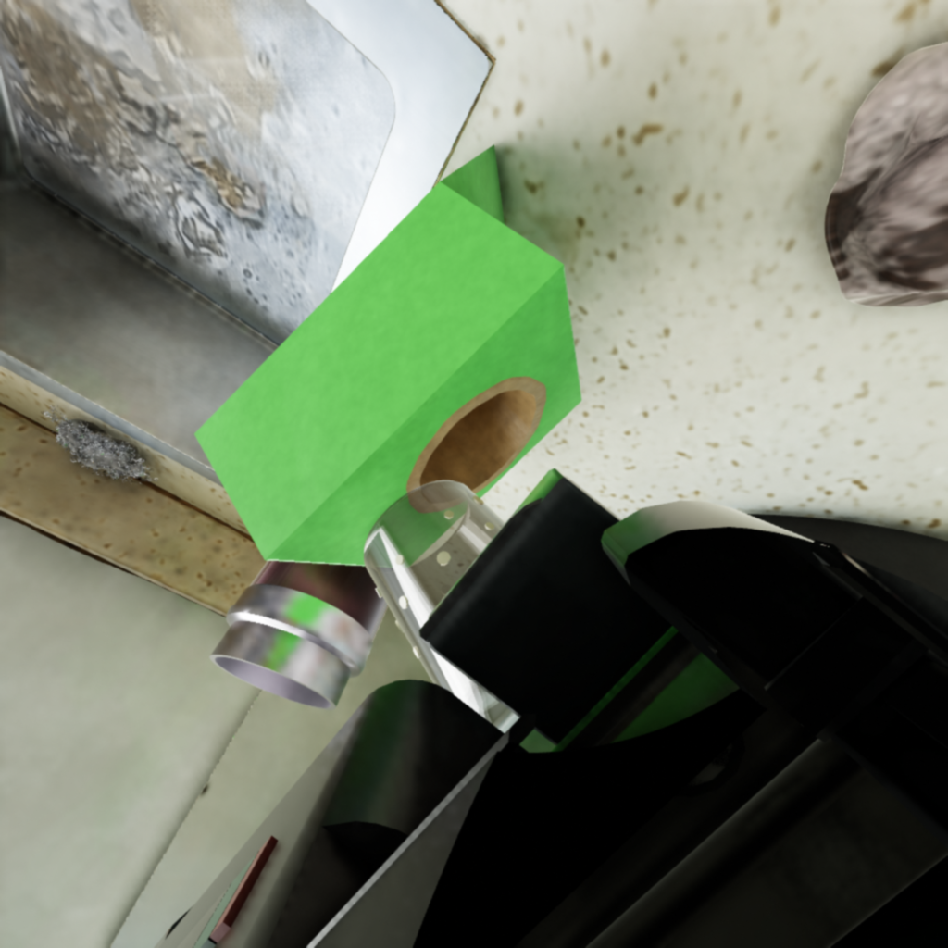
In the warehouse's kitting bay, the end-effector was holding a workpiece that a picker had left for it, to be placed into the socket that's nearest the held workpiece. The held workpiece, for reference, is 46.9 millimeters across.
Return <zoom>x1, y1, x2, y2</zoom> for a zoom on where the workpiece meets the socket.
<zoom>240, 270, 650, 680</zoom>
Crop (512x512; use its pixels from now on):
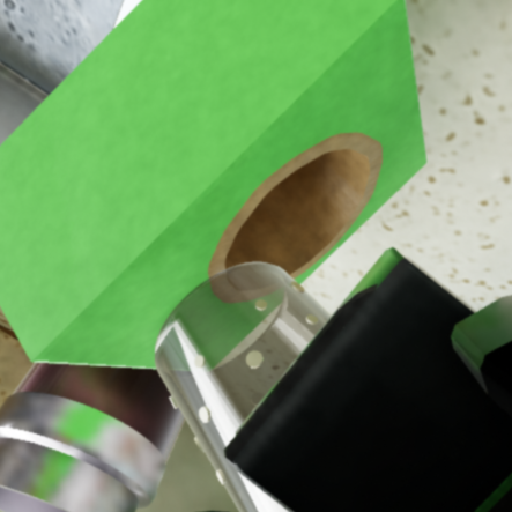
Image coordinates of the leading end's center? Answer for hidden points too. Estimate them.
(224, 321)
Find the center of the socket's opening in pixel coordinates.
(301, 225)
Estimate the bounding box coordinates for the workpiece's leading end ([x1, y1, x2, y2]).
[152, 259, 286, 378]
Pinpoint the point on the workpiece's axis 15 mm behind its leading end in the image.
(255, 360)
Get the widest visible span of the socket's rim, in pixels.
186
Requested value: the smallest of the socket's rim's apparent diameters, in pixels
79
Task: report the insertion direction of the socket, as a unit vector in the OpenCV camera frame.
[-0.63, -0.68, 0.39]
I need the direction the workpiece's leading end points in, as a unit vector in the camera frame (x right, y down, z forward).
[-0.60, -0.59, 0.53]
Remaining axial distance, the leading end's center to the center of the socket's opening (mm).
4 mm
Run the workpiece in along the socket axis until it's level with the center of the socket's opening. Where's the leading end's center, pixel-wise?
(215, 310)
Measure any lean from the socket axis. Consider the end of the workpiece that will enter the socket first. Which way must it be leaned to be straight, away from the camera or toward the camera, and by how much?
Toward the camera, 9.6°
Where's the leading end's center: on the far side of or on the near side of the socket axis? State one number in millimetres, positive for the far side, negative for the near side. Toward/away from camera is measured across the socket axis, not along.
6
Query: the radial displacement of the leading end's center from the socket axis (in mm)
33
